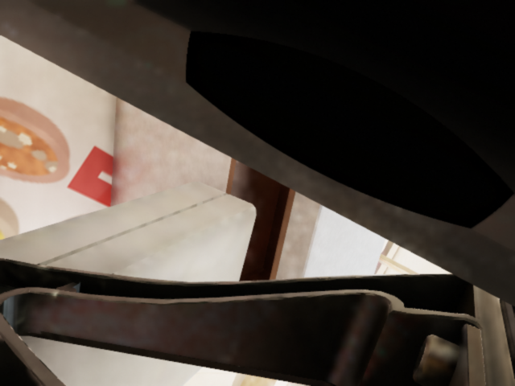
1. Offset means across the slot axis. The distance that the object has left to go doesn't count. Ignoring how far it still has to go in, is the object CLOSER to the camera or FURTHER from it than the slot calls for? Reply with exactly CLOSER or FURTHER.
FURTHER
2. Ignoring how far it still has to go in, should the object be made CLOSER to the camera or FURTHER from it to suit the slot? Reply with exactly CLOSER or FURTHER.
CLOSER
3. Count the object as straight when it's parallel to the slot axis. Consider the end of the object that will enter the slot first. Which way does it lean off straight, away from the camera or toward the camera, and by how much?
Away from the camera, 15.9°
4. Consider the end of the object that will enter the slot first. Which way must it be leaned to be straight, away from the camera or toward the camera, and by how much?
Toward the camera, 15.9°
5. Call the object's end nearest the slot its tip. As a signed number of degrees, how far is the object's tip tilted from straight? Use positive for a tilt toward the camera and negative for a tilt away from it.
-15.9°
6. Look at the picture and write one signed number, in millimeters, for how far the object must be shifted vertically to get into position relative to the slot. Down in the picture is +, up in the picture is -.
-3.1 mm
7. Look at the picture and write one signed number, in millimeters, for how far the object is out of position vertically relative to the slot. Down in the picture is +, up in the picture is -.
+3.1 mm
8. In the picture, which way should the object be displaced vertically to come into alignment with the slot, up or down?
Up
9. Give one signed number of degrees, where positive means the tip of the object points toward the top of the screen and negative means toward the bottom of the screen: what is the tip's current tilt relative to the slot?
6.5
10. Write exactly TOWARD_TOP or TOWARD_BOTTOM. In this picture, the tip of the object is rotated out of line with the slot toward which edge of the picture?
TOWARD_TOP
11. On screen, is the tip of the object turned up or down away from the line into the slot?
up
